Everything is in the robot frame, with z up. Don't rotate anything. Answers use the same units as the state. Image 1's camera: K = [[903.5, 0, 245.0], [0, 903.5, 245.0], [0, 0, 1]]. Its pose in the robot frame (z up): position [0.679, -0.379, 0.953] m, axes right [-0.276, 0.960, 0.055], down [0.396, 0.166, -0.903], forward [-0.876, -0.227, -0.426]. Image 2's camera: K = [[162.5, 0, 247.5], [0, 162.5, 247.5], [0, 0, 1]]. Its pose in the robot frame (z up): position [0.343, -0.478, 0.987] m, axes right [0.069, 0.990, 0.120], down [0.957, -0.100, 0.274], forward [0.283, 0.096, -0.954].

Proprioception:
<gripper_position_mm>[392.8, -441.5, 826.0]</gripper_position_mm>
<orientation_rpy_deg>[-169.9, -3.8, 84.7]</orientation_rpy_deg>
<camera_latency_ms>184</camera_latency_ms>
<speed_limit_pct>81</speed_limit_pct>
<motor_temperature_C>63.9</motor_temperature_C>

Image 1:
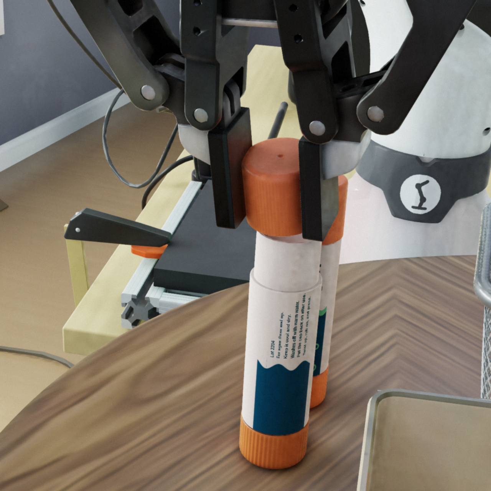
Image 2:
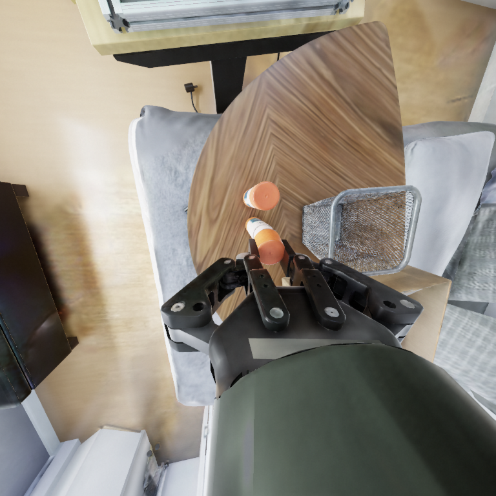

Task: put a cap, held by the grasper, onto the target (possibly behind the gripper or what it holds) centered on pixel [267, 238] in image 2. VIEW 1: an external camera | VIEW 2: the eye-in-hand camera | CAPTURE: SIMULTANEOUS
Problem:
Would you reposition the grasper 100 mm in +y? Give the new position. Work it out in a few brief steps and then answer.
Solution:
Now at [392.8, -441.5, 826.0]
Move by [0.0, 100.0, 0.0]
x: 392.8 + 0.0 = 392.8
y: -441.5 + 100.0 = -341.5
z: 826.0 + 0.0 = 826.0
Final answer: [392.8, -341.5, 826.0]

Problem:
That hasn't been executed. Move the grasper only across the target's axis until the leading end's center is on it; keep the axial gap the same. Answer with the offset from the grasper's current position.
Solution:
[-0.8, 2.2, 0.0]
